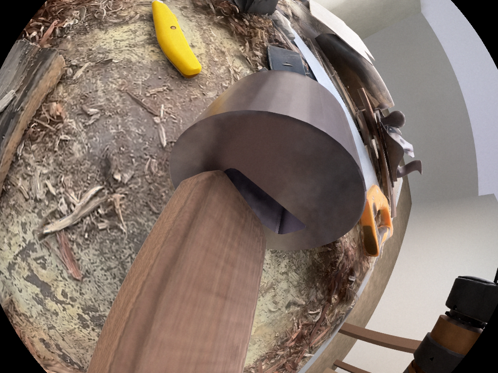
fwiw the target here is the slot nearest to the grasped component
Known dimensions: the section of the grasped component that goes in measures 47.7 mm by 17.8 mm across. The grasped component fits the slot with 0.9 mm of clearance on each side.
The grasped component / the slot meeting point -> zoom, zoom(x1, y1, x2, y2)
zoom(110, 63, 420, 373)
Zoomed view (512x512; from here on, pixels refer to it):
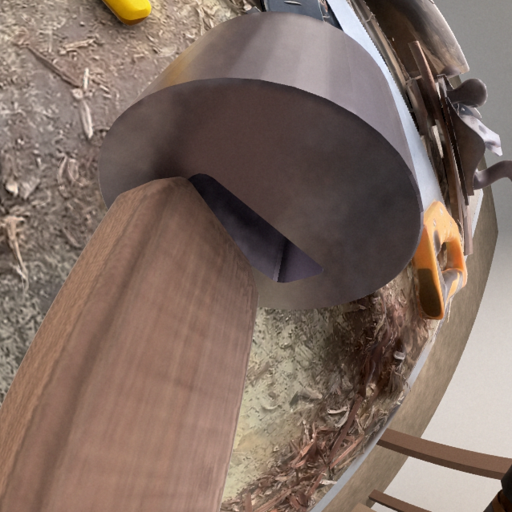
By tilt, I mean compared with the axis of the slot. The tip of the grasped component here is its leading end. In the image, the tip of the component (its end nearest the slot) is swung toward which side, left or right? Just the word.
left
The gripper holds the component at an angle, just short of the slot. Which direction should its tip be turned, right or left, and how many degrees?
Right, 3 degrees
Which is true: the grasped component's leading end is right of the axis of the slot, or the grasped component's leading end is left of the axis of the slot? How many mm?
Left, 13.0 mm
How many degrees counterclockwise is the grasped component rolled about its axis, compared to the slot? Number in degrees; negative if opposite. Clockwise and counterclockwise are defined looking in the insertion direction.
-17
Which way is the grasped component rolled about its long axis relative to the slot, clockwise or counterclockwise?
Clockwise
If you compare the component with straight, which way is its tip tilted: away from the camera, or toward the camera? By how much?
Away from the camera, 8 degrees
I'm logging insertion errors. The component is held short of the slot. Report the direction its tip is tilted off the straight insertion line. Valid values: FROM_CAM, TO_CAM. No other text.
FROM_CAM
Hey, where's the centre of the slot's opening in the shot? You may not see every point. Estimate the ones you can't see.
(248,238)
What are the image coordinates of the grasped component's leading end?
(201,231)
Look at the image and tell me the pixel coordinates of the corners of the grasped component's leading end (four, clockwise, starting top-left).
(139,188), (182,169), (255,267), (215,276)
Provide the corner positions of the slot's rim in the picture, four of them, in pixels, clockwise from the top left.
(160,200), (201,167), (327,271), (279,285)
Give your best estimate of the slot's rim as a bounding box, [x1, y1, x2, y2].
[160, 167, 327, 285]
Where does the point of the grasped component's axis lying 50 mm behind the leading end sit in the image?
(143,412)
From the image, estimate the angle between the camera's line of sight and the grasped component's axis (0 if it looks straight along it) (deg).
49 degrees
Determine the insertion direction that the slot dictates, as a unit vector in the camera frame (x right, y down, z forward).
[0.26, -0.73, 0.64]
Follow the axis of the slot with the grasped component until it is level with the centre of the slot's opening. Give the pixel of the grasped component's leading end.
(203,225)
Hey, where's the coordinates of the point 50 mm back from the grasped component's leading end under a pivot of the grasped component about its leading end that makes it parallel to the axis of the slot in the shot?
(132,409)
